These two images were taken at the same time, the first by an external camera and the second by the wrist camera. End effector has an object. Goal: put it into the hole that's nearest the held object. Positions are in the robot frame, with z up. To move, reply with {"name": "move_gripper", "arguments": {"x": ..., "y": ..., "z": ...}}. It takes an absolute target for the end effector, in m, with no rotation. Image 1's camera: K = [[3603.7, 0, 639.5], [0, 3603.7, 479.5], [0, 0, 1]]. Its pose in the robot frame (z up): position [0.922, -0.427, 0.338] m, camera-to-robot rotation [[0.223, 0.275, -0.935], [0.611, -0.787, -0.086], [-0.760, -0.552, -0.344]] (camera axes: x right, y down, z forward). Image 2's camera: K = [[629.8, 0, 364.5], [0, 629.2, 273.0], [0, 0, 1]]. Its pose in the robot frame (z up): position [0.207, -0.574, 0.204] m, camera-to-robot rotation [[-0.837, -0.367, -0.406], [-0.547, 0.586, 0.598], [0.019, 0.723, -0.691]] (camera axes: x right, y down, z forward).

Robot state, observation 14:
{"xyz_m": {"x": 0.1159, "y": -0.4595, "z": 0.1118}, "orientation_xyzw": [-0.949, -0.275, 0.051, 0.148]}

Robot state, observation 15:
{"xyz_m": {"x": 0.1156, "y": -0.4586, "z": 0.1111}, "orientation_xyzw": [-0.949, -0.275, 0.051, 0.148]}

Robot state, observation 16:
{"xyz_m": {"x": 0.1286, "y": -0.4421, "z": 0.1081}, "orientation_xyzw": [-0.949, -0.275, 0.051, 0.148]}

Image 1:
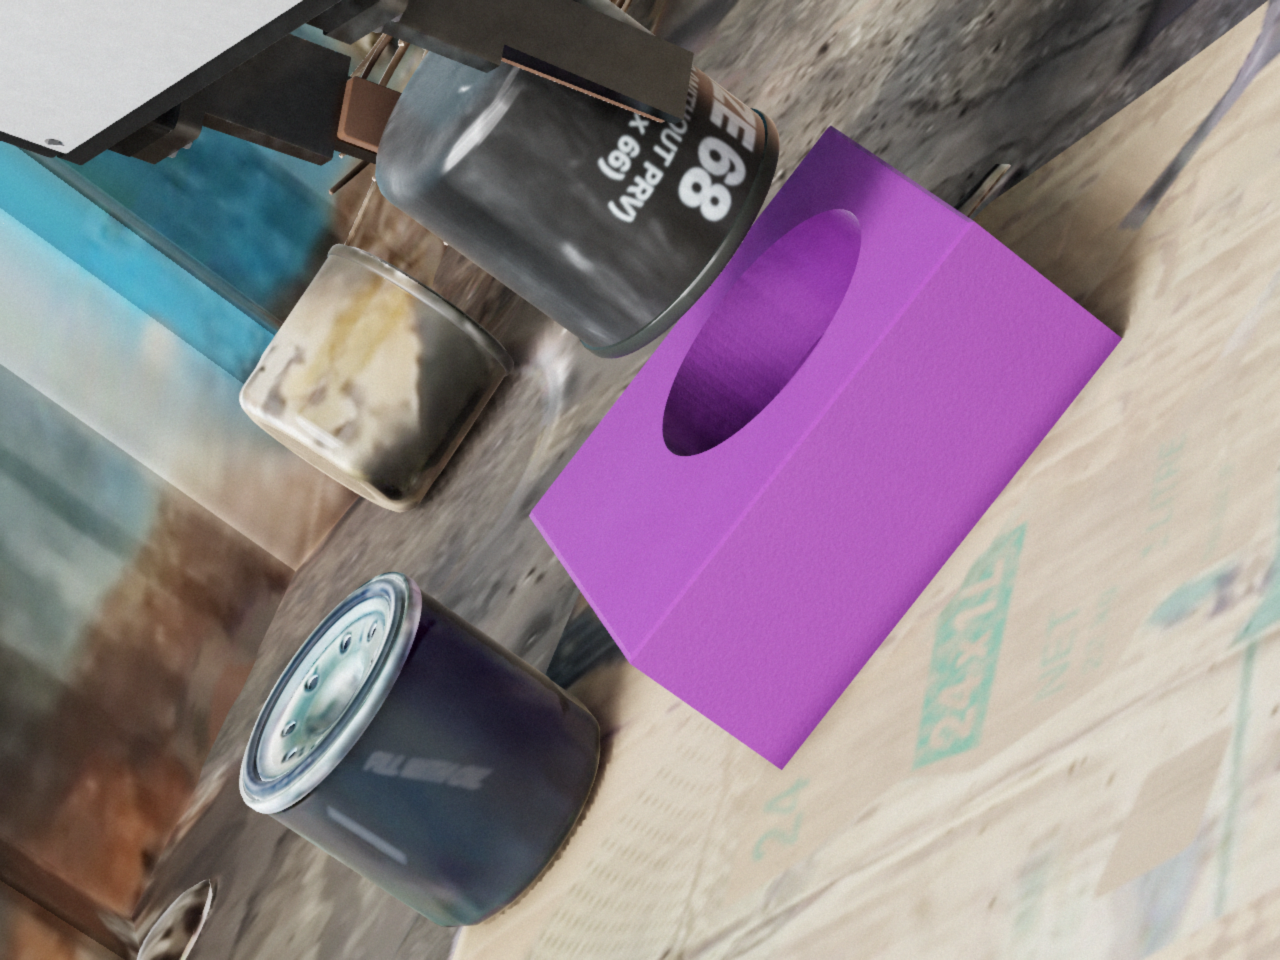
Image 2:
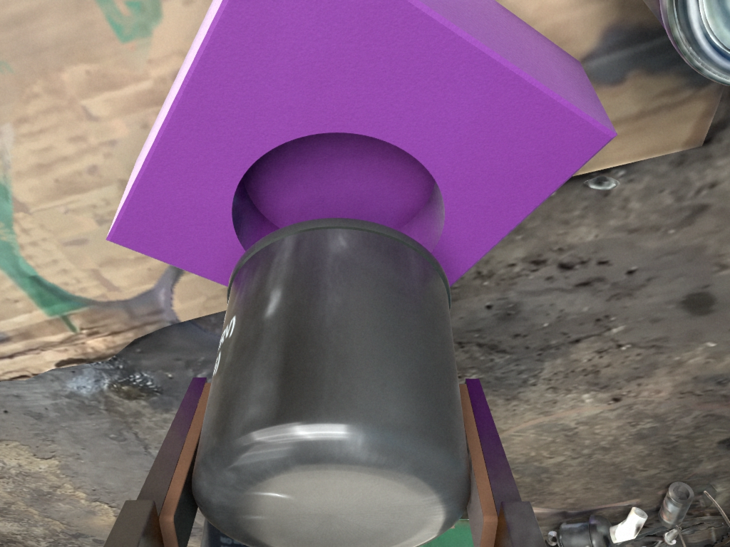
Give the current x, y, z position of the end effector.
{"x": 0.1286, "y": -0.4421, "z": 0.1081}

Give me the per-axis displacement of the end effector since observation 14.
{"x": 0.0127, "y": 0.0174, "z": -0.0037}

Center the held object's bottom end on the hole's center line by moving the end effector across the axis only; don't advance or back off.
{"name": "move_gripper", "arguments": {"x": 0.1332, "y": -0.4486, "z": 0.1081}}
